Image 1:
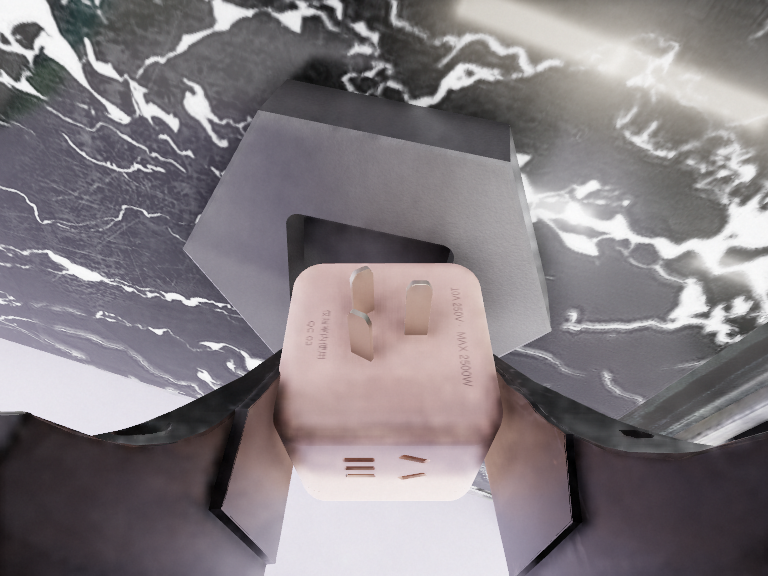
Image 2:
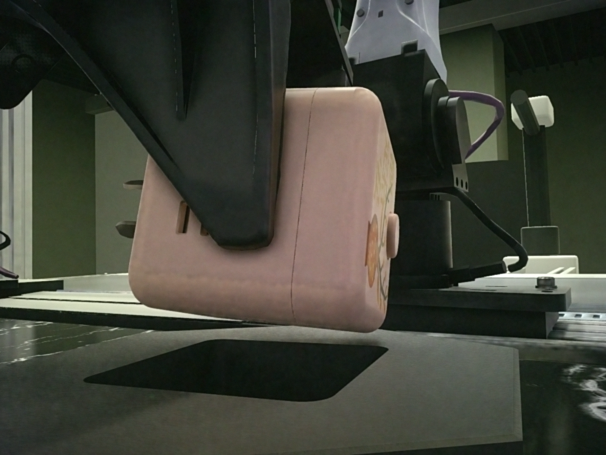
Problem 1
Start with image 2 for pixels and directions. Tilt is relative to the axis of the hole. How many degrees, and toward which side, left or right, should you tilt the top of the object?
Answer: 8.2 degrees, left

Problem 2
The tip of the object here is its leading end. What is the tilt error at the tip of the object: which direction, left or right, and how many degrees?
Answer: Left, 8.2°

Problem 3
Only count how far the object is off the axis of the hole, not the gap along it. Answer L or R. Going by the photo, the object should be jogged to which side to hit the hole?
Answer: L

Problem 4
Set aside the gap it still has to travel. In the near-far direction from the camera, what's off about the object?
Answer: It's too far from the camera.

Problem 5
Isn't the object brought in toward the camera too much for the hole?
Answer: No

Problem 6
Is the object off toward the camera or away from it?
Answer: away

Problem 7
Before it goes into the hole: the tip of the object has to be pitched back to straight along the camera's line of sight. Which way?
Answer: Away from the lens
